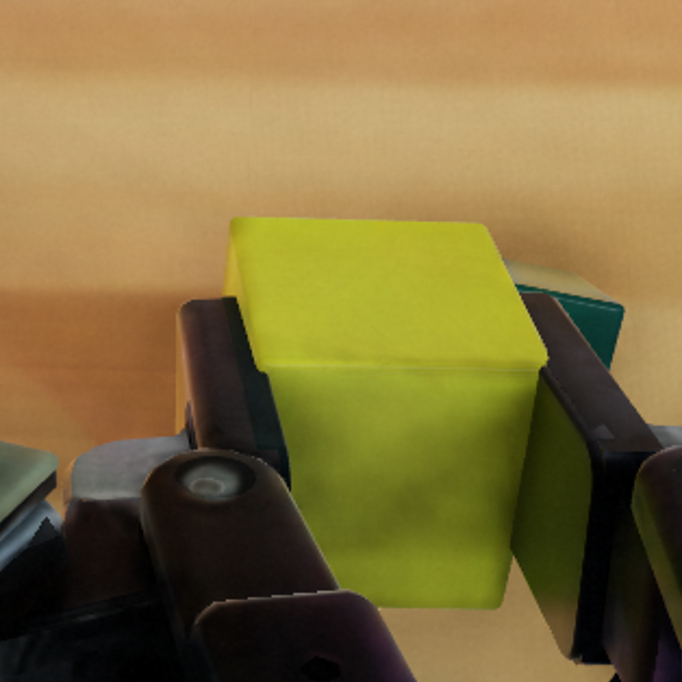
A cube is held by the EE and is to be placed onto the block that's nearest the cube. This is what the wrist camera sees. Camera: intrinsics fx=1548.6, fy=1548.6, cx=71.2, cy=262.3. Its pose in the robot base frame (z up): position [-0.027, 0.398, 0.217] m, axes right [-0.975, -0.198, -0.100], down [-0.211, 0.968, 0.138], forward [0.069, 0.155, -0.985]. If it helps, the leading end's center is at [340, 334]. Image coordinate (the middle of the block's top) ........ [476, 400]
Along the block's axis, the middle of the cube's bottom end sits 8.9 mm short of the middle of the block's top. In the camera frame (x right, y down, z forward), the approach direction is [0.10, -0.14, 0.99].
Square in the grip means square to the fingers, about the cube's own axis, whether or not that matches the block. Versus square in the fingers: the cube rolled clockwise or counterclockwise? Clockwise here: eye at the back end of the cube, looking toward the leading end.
clockwise

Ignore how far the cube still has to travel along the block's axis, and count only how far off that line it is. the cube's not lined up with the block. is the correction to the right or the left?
to the right

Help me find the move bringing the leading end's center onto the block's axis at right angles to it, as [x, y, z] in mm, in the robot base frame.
[-18.6, 5.8, 0.0]

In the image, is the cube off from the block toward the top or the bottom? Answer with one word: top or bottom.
top

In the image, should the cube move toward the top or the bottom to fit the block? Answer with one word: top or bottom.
bottom

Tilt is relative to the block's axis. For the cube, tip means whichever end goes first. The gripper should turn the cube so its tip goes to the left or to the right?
So the tip goes to the right.

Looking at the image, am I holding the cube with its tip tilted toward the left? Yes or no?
Yes

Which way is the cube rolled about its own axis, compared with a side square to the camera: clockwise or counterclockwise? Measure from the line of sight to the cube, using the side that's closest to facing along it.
clockwise

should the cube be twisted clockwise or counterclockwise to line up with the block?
clockwise

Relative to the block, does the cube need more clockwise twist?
Yes.

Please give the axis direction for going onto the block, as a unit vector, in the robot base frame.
[0.00, 0.00, -1.00]

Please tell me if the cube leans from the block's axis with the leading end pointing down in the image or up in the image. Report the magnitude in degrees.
up, 22.8°

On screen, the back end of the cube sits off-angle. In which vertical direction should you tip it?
Up

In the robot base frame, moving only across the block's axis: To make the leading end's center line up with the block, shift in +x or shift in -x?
-x
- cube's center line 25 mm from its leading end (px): [379, 470]
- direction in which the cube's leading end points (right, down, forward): [-0.01, -0.51, 0.86]
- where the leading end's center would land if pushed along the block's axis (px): [335, 320]
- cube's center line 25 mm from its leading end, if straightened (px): [358, 380]
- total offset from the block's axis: 19.5 mm
